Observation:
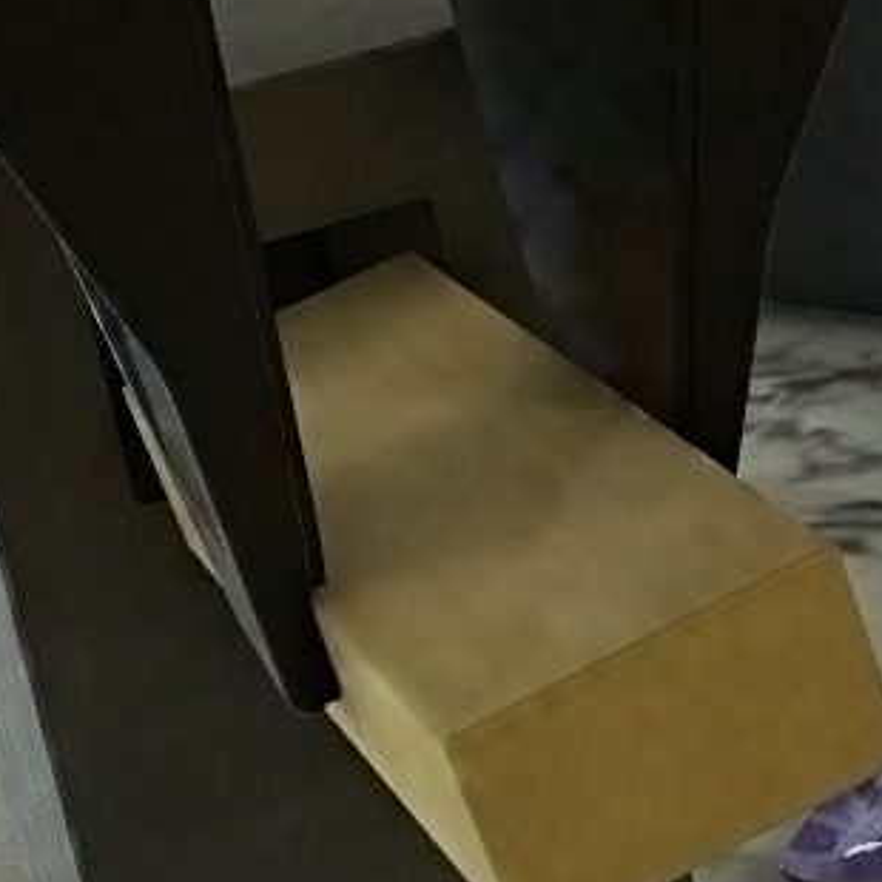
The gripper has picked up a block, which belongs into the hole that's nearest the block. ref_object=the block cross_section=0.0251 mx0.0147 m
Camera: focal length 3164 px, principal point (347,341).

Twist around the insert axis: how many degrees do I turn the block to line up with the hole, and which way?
9°, clockwise

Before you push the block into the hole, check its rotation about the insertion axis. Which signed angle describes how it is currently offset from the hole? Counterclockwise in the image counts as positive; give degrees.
+9°

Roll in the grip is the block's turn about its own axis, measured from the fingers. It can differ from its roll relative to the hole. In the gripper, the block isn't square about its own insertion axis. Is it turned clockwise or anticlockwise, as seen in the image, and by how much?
anticlockwise, 10°

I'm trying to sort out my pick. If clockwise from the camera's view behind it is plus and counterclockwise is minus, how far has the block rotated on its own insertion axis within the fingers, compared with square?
-10°

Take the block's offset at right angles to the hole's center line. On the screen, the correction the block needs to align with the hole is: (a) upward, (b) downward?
(a) upward

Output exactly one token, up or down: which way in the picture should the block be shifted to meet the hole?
up
